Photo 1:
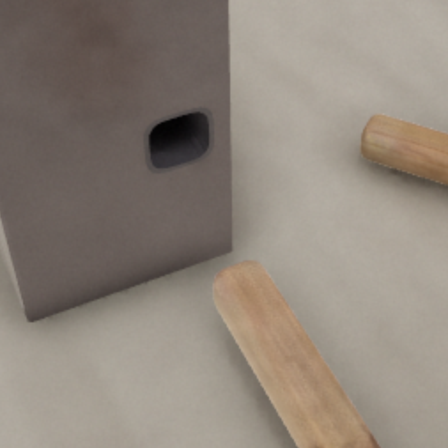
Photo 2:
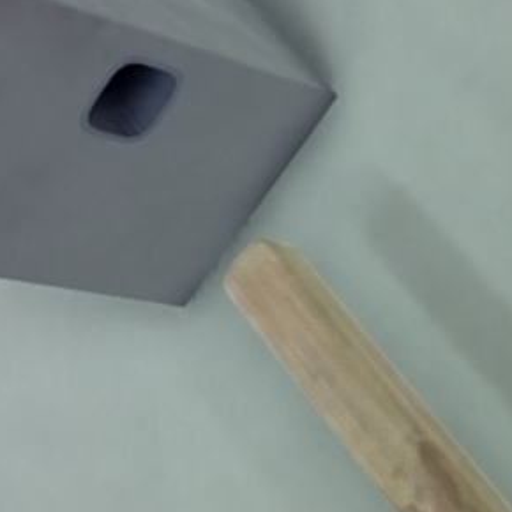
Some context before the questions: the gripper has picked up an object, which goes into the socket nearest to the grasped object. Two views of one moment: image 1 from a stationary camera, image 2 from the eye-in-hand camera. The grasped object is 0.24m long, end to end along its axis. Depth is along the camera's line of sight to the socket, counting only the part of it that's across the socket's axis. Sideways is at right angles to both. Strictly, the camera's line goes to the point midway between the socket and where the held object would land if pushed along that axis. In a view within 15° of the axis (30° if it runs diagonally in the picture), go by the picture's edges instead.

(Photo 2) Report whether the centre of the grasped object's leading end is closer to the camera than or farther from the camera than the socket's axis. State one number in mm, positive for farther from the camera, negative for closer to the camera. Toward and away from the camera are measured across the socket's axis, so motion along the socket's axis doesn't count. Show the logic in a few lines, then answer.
Photo 2: leading end at (253, 260), socket at (132, 100)
Photo 1: leading end at (233, 277), socket at (179, 140)
Let g be the gap along the axis, d the offset away from photo 2's camera, and s the offset to the right in photo 2
s ≈ -0.1 mm
In photo 2 it looks 20.5 mm out along the axis: 0.74 g + 0.67 d = 20.5
In photo 1 it looks -3.6 mm across the axis (right is positive): -0.73 d + 0.68 s = -3.6
Solving: g = 23.3 mm, d = 4.8 mm
Answer: 4.8
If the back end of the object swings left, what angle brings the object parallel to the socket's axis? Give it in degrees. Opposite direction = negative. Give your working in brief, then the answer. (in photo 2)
Leading end at (253, 260)
20 mm back along its center line: (359, 393)
If it were straight, that would be at (356, 394)
The difference has a component of 3.7 px right
At about 10.36 px/mm, that's 3.7 / 10.36 = 0.4 mm
Its back end leans asin(0.4 / 20) = 1° that way, so its leading end points left
Answer: 1
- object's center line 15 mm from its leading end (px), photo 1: (285, 360)
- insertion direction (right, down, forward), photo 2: [-0.52, -0.65, 0.56]
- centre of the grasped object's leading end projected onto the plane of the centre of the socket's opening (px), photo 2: (149, 124)
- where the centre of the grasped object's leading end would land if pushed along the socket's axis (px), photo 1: (167, 166)
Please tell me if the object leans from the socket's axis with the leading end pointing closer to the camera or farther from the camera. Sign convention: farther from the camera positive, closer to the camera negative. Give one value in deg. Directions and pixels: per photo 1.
-1
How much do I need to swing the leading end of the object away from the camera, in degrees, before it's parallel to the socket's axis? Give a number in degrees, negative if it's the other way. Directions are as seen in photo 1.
1
